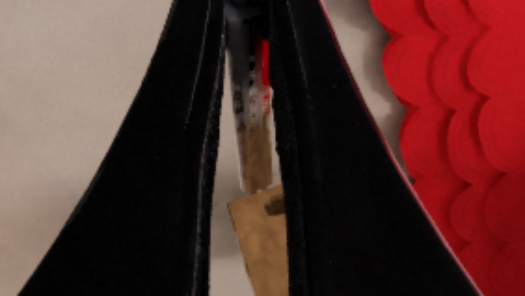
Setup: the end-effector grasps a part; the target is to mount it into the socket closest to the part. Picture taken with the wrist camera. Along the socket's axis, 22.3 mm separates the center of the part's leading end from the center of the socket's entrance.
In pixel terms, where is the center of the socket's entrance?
x=282, y=203

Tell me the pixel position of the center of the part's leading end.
x=256, y=186

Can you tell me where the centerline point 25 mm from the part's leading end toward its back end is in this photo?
x=255, y=161

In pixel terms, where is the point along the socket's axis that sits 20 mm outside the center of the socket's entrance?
x=280, y=179

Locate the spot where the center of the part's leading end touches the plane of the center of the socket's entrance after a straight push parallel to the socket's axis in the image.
x=261, y=212

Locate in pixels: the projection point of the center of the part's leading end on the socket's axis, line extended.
x=280, y=176

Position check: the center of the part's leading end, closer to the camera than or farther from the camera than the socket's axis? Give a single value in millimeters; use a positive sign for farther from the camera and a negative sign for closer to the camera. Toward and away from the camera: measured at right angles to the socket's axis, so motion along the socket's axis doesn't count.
-3

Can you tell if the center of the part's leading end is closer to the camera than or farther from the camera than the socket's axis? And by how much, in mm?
3 mm closer

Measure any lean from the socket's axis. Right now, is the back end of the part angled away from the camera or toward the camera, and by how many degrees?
Toward the camera, 8 degrees

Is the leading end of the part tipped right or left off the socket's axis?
left

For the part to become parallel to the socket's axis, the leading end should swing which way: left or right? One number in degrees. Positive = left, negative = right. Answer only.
-2

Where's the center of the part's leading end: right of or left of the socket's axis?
left

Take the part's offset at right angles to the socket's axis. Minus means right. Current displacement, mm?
8 mm
